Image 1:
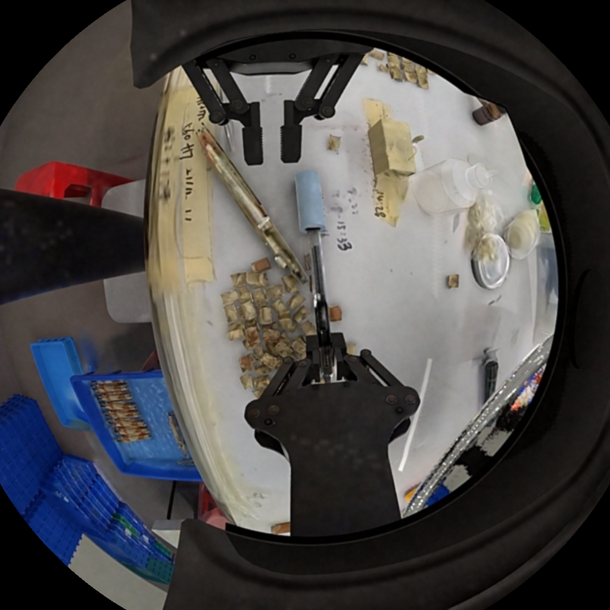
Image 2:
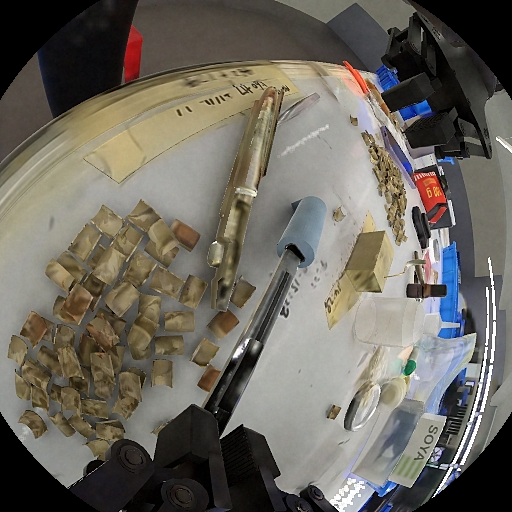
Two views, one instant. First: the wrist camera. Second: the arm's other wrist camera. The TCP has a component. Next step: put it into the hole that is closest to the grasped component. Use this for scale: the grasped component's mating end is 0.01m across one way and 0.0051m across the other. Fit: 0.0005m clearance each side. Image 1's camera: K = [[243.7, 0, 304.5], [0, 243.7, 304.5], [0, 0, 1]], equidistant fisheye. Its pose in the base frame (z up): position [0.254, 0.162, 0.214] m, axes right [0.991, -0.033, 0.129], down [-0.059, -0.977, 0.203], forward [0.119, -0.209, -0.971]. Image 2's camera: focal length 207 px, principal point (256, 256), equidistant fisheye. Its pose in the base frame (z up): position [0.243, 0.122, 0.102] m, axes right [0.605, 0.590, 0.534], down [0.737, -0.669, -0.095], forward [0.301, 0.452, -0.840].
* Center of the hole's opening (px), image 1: (312, 229)
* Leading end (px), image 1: (313, 231)
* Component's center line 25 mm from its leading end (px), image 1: (316, 261)
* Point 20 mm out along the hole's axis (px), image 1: (315, 253)
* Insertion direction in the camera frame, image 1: [-0.09, -0.99, 0.09]
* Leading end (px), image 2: (292, 256)
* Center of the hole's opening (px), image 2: (295, 253)
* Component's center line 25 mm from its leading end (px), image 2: (275, 293)
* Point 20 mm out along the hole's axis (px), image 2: (283, 281)
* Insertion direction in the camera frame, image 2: [0.39, -0.62, 0.68]
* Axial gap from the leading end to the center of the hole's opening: 1 mm
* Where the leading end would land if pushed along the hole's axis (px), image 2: (292, 255)
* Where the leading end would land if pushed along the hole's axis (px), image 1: (313, 230)
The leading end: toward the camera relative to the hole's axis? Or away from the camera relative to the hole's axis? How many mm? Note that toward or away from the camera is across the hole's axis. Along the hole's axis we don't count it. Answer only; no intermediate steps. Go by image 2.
2 mm away
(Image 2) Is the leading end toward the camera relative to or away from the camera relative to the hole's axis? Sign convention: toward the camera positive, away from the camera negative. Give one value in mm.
-2
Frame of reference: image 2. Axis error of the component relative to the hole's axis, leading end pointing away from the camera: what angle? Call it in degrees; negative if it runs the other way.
-0.8
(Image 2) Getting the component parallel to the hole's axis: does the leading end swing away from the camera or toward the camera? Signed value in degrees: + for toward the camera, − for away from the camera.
-0.8
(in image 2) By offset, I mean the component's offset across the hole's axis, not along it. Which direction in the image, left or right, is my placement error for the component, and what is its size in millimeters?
Left, 1 mm
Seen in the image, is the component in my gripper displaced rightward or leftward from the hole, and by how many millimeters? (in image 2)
Leftward, 1 mm
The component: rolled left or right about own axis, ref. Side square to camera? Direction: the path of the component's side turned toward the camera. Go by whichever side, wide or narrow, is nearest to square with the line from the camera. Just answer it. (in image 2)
Right
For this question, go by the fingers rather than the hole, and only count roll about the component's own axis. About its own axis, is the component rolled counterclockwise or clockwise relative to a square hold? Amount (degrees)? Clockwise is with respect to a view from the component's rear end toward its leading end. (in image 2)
2.6° counterclockwise
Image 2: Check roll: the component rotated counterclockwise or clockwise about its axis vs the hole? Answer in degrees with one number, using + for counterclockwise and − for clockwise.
11.1
